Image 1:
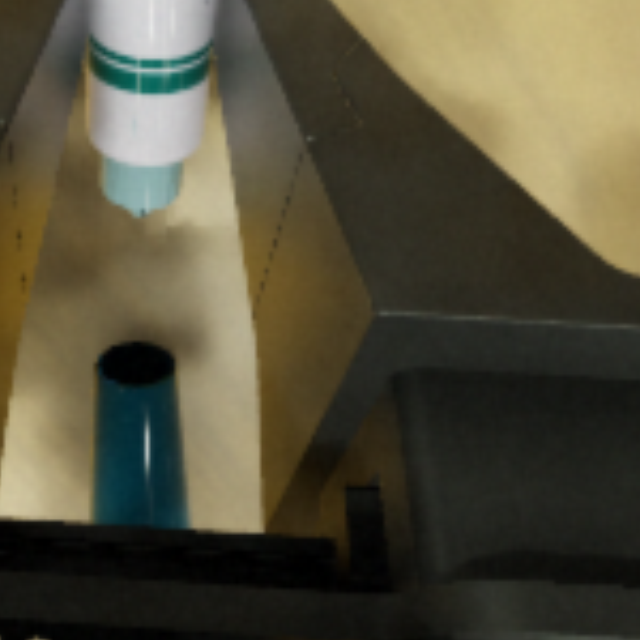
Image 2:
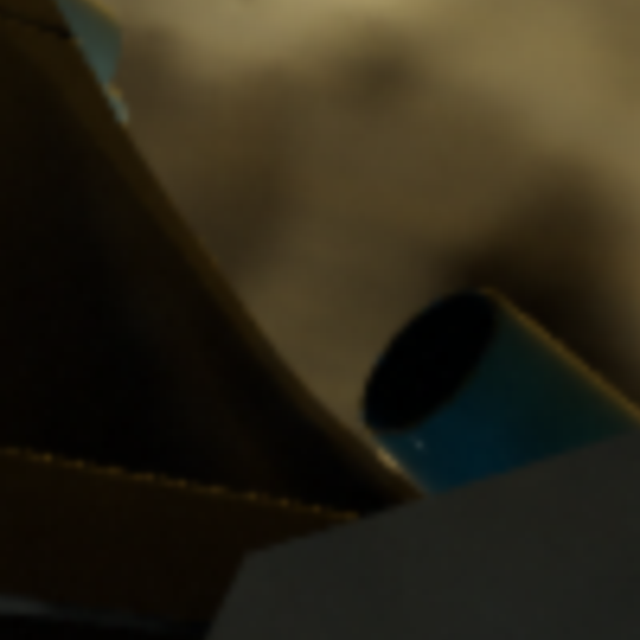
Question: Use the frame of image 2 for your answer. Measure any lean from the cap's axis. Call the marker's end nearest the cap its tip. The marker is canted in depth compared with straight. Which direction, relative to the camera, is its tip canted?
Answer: Away from the camera

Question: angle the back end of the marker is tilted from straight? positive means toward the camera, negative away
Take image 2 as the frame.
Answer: +14°

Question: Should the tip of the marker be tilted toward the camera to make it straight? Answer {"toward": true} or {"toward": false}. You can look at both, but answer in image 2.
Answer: {"toward": true}

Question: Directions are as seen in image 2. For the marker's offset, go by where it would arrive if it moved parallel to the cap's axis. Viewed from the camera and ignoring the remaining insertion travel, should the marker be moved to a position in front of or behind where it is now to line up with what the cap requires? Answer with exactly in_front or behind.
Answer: behind

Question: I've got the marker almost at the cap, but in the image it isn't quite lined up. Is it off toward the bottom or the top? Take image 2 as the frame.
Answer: bottom

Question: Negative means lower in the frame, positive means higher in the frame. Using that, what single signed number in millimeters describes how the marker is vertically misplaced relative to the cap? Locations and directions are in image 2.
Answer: -3.0 mm

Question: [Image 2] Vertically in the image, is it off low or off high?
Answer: Low

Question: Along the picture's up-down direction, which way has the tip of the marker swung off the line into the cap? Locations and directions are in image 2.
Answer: Upward

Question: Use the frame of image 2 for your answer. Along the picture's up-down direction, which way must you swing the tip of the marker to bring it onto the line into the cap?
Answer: Downward

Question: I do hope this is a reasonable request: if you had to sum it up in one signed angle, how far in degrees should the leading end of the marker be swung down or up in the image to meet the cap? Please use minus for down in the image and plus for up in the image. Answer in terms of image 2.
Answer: -6°
